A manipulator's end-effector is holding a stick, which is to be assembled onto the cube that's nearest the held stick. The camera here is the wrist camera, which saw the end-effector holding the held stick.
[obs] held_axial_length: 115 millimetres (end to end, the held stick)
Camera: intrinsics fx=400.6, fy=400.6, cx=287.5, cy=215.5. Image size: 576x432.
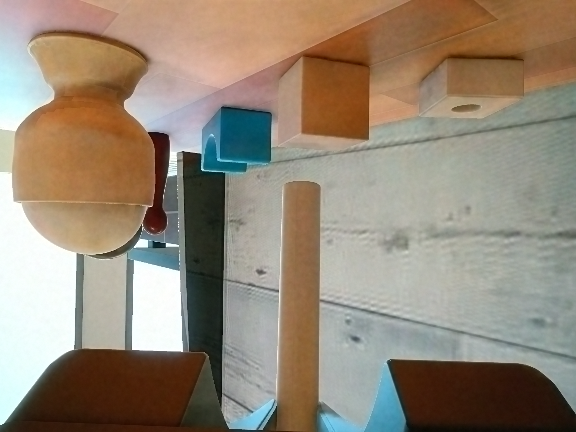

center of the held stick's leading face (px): (301, 186)
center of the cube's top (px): (321, 143)
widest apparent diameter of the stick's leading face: 38 px
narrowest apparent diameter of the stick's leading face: 11 px
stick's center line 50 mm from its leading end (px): (300, 312)
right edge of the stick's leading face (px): (320, 186)
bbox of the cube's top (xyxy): [277, 133, 369, 151]
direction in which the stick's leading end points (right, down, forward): [0.02, -0.98, 0.21]
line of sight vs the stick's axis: 74°
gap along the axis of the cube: 18.2 mm
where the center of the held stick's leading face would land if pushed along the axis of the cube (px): (302, 141)
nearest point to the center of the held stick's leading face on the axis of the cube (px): (320, 187)
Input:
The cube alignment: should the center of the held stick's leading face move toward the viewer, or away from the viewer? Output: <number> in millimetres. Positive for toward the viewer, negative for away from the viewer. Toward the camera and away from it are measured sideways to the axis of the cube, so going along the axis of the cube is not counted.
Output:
-5.0
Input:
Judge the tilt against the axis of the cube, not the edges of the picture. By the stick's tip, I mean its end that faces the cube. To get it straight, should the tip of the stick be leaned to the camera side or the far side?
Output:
Lean it 11° to the camera side.
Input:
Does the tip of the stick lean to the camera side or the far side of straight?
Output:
It leans to the far side, by 11°.
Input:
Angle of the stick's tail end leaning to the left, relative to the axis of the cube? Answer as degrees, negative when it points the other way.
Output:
-1
